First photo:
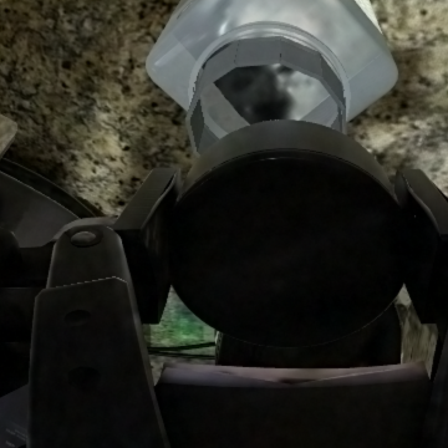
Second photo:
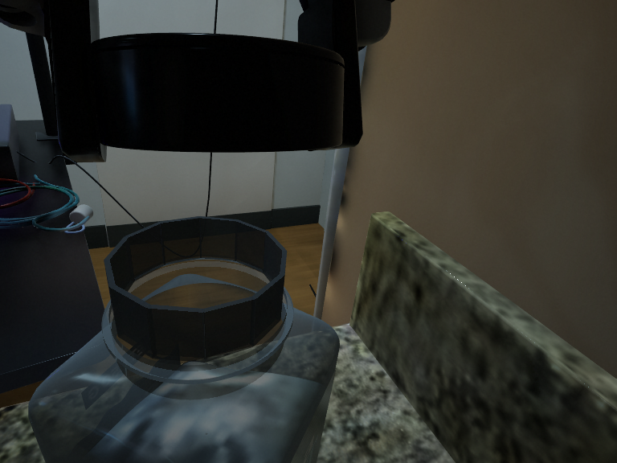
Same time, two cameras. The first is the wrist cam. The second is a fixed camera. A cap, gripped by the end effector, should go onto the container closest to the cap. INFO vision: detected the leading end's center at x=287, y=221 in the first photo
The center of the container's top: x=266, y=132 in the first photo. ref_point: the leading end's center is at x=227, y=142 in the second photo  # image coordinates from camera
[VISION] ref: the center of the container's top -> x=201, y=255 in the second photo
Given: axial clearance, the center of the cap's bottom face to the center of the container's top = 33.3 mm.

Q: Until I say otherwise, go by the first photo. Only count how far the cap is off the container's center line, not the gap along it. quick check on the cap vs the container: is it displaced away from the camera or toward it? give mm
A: away from the camera, 3.2 mm

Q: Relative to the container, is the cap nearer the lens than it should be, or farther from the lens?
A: Farther

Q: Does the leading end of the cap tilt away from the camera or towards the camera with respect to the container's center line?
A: away

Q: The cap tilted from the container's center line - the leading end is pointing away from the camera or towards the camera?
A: away
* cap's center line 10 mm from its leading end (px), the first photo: x=287, y=244
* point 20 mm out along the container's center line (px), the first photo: x=263, y=176
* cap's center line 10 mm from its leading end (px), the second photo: x=226, y=98
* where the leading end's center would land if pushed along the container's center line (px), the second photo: x=227, y=258
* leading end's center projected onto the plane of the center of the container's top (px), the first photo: x=288, y=141
